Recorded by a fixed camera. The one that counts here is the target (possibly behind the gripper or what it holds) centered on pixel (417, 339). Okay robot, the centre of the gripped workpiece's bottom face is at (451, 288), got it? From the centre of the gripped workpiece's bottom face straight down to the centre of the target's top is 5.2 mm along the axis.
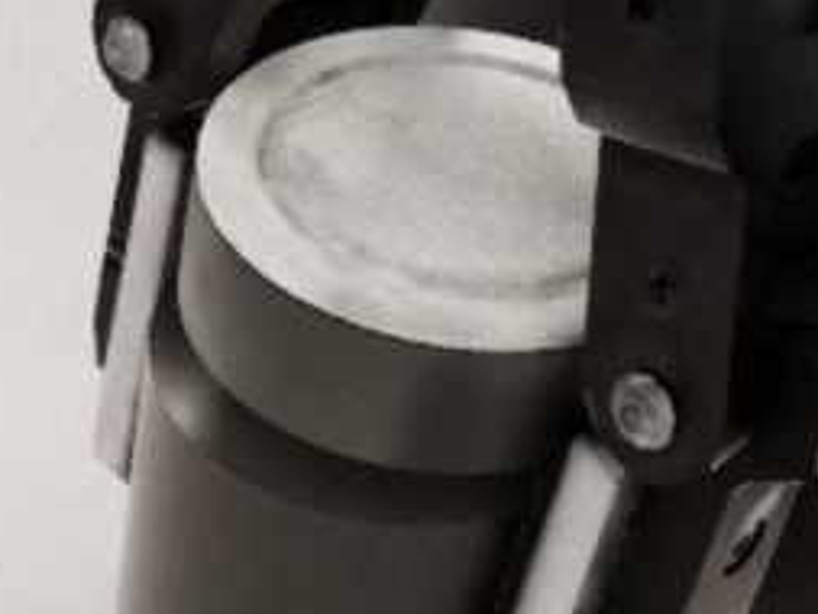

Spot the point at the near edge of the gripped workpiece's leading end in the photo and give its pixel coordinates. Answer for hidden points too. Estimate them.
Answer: (409, 473)

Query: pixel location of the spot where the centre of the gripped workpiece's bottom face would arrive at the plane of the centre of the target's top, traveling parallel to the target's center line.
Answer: (439, 335)

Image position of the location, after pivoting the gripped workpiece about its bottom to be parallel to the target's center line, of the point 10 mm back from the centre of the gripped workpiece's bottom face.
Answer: (473, 193)

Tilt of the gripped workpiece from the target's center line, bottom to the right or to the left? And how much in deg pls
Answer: 0°

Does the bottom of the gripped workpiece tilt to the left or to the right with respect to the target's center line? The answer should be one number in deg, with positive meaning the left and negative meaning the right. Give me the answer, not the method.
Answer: 0

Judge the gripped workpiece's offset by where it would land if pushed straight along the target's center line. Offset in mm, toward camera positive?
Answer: -0.9 mm

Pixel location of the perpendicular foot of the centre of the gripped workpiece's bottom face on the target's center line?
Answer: (428, 292)

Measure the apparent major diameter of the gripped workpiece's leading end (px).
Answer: 516 px

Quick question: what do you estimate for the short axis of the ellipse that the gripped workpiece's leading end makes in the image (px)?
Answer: 327 px

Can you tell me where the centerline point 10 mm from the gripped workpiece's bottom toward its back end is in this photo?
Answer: (473, 193)

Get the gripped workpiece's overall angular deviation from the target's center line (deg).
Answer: 0°
